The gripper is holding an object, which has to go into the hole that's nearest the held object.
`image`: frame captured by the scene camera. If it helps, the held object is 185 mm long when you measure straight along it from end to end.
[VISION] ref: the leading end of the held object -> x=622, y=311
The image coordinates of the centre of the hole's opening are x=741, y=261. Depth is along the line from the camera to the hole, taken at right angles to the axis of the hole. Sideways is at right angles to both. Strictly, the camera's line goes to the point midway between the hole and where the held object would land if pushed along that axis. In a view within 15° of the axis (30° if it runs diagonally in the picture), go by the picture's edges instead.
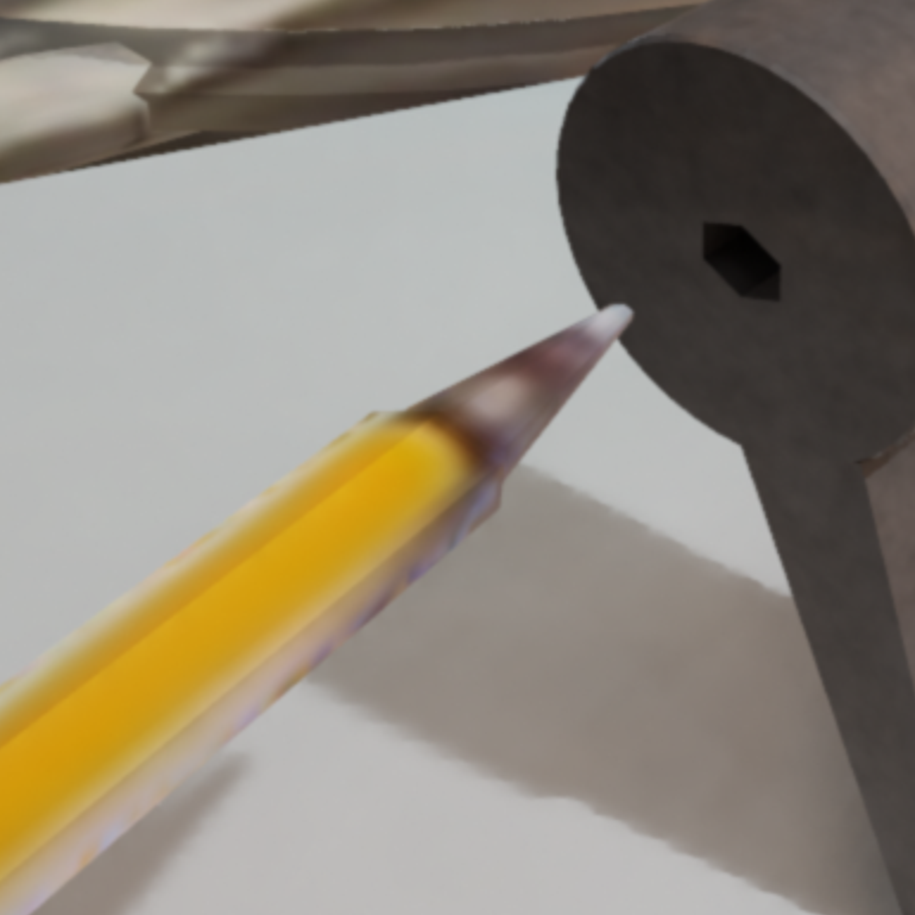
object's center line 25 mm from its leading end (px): x=427, y=467
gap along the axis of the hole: 11 mm
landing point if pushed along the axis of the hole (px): x=715, y=251
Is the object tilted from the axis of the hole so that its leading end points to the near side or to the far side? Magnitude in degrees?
far side, 13.4 deg
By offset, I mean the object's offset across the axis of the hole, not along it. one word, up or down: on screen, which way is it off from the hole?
up
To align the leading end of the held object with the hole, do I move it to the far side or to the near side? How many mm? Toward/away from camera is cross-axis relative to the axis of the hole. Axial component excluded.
near side, 2 mm
